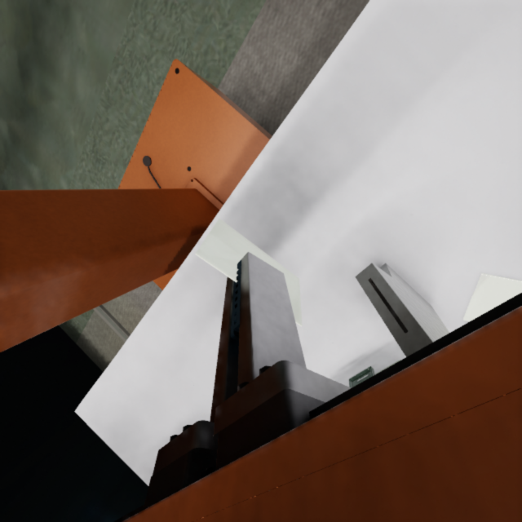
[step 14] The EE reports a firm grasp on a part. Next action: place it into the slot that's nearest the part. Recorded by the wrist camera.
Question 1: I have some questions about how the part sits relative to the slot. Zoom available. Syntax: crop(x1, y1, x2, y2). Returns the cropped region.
crop(140, 140, 440, 440)
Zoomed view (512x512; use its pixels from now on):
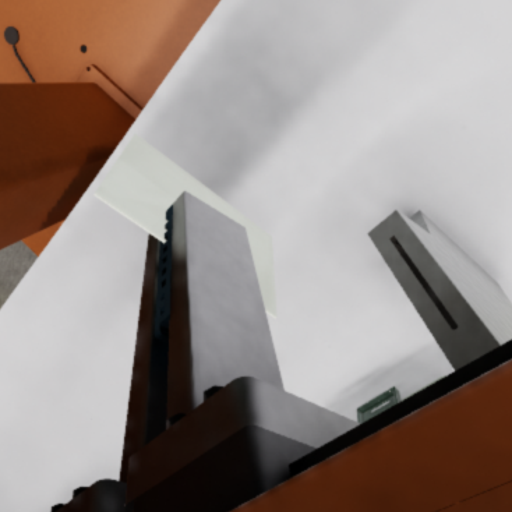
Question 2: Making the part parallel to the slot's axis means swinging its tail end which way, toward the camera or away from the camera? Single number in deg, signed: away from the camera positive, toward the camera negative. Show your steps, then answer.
If it were straight, the part would be seen about 50° from end-on
It's seen about 64° from end-on
Its tail end leans 64 - 50 = 14° away from the camera, so its leading end points toward the camera
Answer: -14
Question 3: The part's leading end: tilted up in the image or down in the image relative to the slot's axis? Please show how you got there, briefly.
Leading end at [274, 273]
50 mm back along its center line: [151, 184]
If it were straight, that would be at [146, 210]
The difference has a component of 22.4 px up in the image
At about 3.47 px/mm, that's 22.4 / 3.47 = 6.5 mm
Its tail end leans asin(6.5 / 50) = 7° that way, so its leading end points down in the image
Answer: down
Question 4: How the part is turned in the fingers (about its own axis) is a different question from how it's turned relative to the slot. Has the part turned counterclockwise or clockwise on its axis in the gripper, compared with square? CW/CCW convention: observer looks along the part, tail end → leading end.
clockwise
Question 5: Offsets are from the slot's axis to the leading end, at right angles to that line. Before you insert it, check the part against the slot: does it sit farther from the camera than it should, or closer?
Farther
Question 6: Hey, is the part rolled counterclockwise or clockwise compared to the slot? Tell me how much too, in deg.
3 degrees clockwise
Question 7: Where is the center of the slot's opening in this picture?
[420, 277]
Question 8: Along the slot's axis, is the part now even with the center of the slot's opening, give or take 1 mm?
no
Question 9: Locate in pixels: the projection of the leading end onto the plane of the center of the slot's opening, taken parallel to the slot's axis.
[350, 311]
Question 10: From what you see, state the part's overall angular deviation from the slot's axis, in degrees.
15
